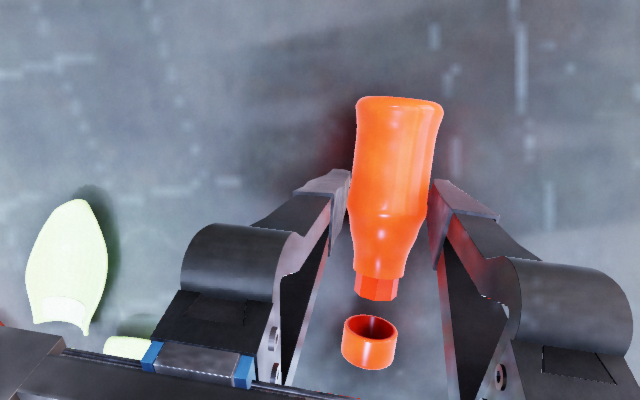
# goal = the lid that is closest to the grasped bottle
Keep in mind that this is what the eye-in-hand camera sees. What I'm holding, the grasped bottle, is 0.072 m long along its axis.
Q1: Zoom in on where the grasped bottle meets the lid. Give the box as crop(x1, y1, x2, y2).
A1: crop(240, 130, 510, 400)
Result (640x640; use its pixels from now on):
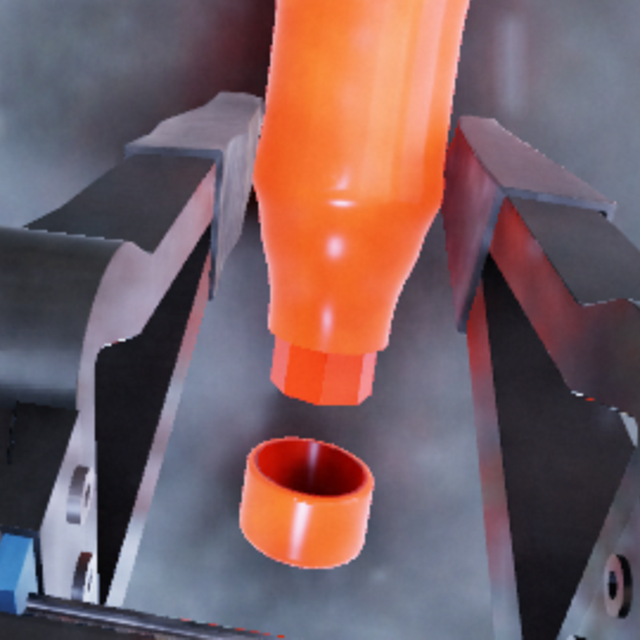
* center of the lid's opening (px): [310, 466]
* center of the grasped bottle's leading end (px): [320, 386]
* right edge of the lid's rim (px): [365, 477]
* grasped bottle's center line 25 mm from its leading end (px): [340, 235]
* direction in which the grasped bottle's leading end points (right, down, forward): [-0.10, 0.98, 0.17]
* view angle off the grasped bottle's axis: 69°
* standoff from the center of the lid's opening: 12.9 mm
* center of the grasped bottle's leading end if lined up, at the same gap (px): [322, 392]
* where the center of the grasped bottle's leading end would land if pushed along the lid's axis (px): [309, 460]

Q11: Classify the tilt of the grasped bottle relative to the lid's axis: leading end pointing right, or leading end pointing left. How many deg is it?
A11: 1° right

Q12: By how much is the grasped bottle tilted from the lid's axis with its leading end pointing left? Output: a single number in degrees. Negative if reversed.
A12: -1

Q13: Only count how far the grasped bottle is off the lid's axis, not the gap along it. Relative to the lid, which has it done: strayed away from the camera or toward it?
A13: away

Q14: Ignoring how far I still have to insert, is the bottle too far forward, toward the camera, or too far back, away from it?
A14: It's too far back.

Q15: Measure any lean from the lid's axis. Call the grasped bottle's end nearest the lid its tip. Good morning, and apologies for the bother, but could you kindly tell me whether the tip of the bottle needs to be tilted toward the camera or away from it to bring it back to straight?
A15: Away

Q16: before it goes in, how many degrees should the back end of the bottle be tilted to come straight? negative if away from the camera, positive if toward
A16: +2°
